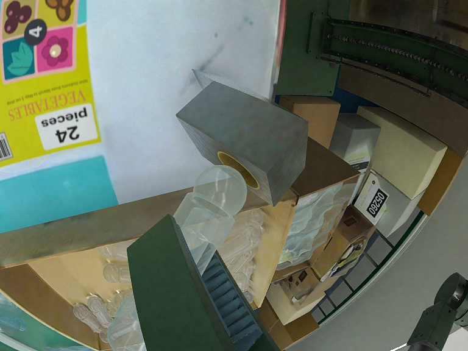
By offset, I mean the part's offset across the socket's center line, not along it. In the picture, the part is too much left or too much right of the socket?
Too much left
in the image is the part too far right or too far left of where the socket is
too far left
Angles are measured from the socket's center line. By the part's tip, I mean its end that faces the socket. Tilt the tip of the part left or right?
Right
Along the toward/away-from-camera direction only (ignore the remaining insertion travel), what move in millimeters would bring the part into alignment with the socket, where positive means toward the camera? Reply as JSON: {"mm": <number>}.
{"mm": -3.1}
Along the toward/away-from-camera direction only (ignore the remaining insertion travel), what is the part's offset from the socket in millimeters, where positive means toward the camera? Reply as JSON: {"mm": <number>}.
{"mm": 3.1}
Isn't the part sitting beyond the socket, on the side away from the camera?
No
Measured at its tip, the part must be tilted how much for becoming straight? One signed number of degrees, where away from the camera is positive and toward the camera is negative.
-10°
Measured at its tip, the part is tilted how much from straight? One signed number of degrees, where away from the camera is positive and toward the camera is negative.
+10°
